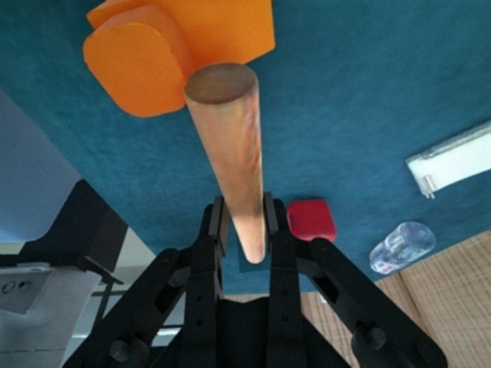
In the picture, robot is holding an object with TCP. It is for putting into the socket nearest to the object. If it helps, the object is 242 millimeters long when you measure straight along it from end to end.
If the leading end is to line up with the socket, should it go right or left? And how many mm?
1 mm left

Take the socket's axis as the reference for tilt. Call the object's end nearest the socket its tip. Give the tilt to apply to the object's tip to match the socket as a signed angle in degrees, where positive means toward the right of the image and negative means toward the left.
-2°

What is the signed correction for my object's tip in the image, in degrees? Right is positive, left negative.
-2°

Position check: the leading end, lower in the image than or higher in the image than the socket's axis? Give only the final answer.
lower

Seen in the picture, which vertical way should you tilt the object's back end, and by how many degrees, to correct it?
Down, 10°

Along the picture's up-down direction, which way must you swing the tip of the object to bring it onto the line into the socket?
Upward
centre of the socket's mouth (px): (254, 251)
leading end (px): (255, 253)
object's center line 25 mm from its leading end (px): (254, 248)
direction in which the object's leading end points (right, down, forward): [0.09, 0.52, 0.85]
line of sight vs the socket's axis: 4°

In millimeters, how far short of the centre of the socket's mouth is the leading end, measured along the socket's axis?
Can't tell exactly when looking along the axis: roughly 2 to 34 mm. A side view would settle it.
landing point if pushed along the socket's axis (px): (255, 254)
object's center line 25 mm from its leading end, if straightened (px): (254, 251)
